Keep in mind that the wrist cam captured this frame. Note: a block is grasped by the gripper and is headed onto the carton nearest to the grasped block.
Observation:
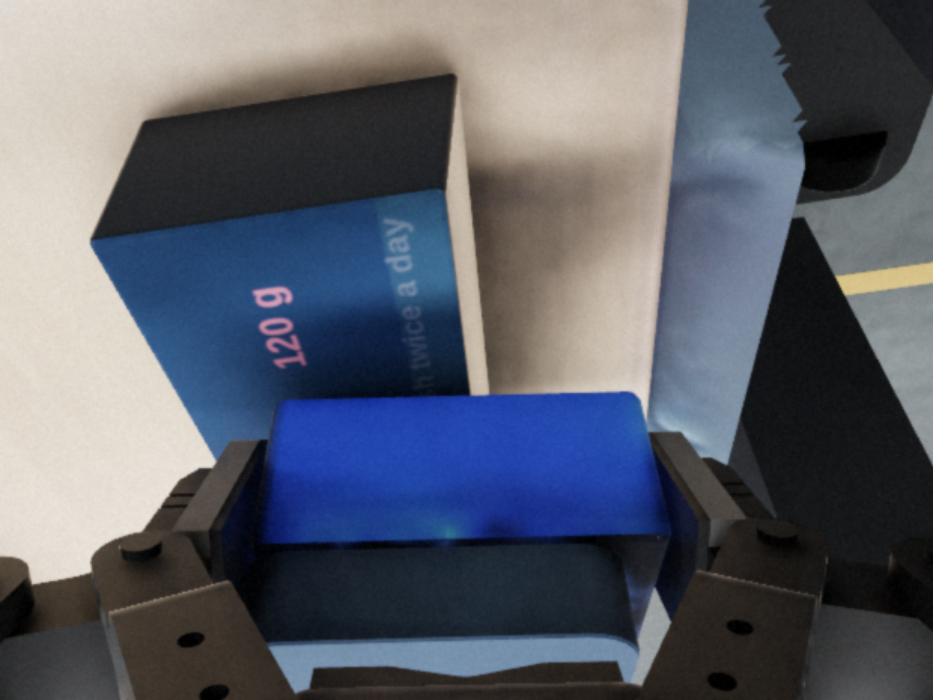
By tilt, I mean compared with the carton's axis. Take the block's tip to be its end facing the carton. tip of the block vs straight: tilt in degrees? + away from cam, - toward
+5°
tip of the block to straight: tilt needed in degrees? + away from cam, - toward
-5°
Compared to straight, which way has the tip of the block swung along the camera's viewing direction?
Away from the camera
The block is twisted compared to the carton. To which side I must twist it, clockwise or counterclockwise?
Counterclockwise
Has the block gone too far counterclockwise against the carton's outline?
No
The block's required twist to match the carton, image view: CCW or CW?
CCW
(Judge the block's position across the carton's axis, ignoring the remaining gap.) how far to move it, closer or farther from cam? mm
farther, 13.5 mm
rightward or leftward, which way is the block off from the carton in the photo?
rightward
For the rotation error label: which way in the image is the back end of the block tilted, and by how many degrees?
Left, 4°
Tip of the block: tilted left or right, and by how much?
Right by 4°
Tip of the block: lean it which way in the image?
Left
